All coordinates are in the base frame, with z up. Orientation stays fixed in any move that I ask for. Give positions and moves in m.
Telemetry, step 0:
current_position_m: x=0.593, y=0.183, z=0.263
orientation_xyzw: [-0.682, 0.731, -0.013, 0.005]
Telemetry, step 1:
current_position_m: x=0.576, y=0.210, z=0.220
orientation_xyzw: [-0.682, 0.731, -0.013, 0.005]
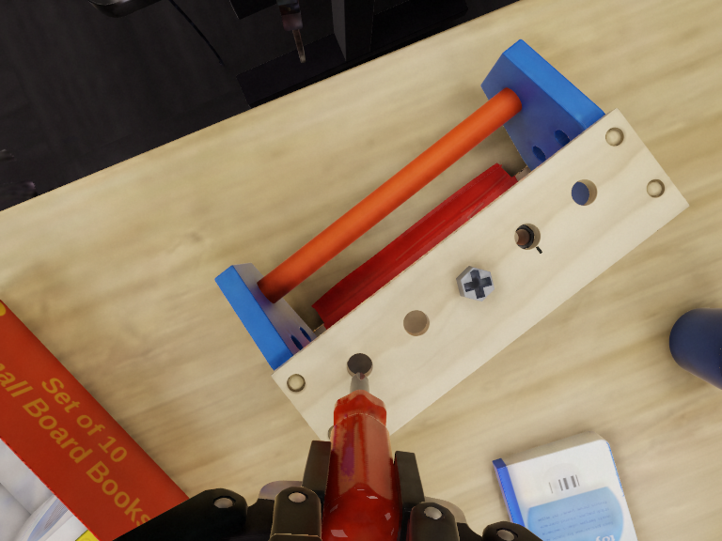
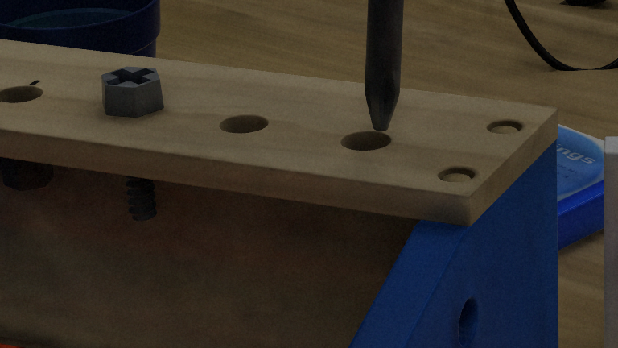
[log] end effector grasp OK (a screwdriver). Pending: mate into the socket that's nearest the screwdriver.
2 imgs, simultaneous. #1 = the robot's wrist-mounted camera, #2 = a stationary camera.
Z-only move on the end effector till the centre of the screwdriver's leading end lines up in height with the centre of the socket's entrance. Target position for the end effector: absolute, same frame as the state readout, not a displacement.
x=0.576, y=0.210, z=0.218
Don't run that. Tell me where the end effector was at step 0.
x=0.593, y=0.183, z=0.263
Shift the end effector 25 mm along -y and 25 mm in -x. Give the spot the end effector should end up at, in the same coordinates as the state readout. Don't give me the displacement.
x=0.551, y=0.185, z=0.220
